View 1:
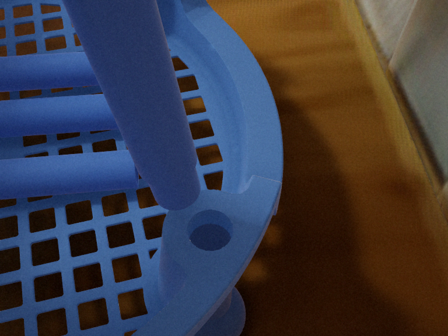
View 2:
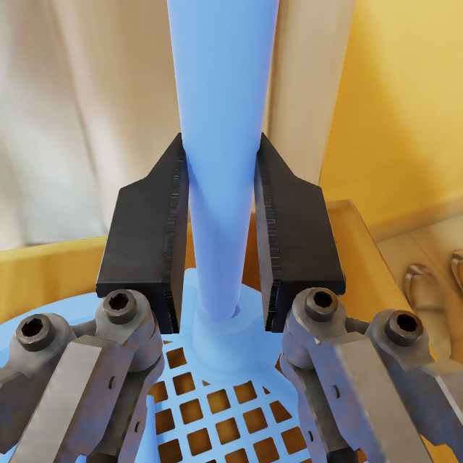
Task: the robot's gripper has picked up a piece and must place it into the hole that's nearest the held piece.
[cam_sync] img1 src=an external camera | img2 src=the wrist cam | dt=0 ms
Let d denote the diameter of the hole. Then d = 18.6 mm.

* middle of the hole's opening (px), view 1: (210, 229)
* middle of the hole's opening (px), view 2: (226, 305)

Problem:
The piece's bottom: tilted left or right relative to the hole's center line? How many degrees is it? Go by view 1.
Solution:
right, 8°

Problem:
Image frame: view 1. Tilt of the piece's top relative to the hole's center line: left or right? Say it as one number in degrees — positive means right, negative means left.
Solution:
-8
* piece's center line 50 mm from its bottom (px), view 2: (219, 270)
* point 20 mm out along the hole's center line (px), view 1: (210, 204)
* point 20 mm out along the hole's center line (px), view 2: (226, 289)
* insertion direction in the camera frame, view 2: [-0.01, 0.62, 0.79]
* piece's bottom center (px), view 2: (219, 307)
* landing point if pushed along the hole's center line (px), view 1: (180, 218)

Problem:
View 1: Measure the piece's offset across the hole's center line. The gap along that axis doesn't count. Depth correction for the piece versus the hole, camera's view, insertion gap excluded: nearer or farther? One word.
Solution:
nearer

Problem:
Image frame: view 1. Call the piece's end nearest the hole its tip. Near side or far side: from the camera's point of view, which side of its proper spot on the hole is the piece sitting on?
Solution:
Far side
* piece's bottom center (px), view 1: (177, 191)
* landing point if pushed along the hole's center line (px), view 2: (220, 323)
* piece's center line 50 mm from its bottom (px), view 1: (147, 105)

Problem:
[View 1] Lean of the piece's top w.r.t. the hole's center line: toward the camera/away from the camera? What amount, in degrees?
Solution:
0°

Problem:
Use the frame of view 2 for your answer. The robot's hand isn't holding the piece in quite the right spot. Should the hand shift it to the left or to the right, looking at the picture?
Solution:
It should shift it to the right.

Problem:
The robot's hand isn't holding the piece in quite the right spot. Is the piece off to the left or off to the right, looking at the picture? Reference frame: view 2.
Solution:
It's off to the left.

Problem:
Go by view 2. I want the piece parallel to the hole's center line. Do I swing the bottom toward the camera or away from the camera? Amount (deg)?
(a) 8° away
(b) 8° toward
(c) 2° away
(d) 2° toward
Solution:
b

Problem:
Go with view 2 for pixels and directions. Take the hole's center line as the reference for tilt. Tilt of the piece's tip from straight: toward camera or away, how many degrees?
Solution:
Away, 8°
